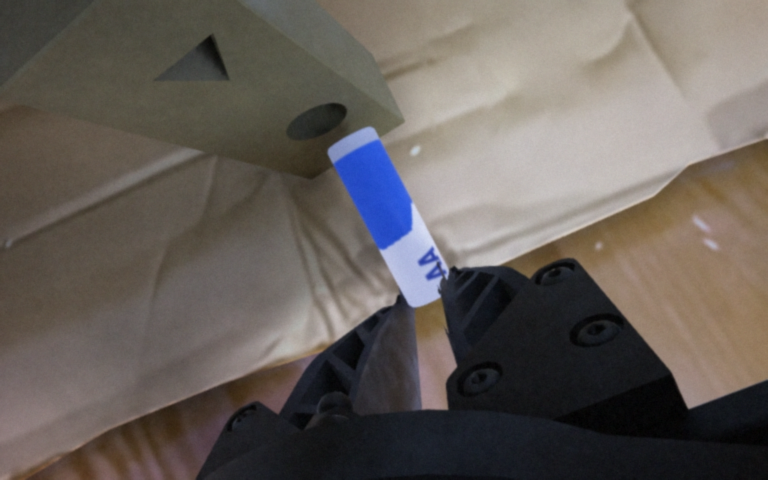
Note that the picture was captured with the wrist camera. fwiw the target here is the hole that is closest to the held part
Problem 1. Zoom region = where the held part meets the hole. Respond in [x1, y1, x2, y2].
[220, 20, 500, 300]
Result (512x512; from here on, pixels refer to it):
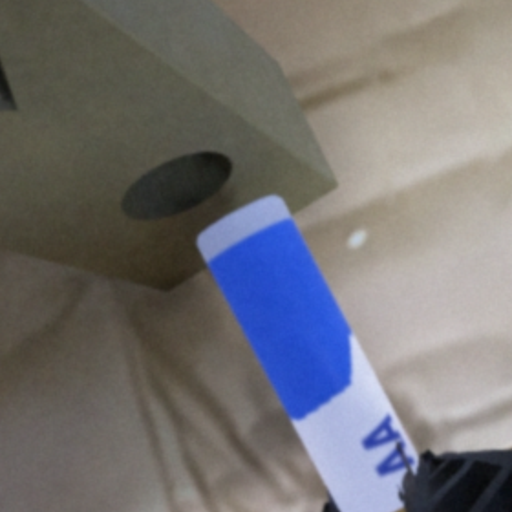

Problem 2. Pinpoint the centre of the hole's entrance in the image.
x=177, y=187

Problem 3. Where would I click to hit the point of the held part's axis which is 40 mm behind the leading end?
x=361, y=452

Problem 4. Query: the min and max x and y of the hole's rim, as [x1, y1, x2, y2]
[121, 151, 231, 220]

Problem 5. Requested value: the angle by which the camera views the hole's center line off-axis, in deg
65°

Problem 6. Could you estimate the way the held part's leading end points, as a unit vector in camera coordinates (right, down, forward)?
[-0.47, -0.88, -0.07]

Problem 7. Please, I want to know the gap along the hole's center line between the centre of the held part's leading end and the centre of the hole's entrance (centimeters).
0.8 cm

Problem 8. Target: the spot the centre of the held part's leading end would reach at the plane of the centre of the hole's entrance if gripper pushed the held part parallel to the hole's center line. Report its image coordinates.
x=214, y=170

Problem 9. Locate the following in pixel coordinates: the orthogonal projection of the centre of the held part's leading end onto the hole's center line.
x=198, y=233

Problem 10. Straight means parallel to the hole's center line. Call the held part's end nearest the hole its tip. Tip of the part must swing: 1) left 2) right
2

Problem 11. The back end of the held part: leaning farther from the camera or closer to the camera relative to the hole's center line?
Farther

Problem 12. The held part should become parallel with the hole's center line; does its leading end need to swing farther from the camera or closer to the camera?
Farther

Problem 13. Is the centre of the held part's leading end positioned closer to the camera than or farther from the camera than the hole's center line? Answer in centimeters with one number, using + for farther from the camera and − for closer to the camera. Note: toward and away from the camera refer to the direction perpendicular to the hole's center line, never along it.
0.0

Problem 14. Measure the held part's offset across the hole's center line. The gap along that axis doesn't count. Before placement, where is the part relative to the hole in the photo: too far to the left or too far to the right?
It's too far to the right.

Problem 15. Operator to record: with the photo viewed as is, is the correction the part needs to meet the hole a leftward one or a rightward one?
Leftward
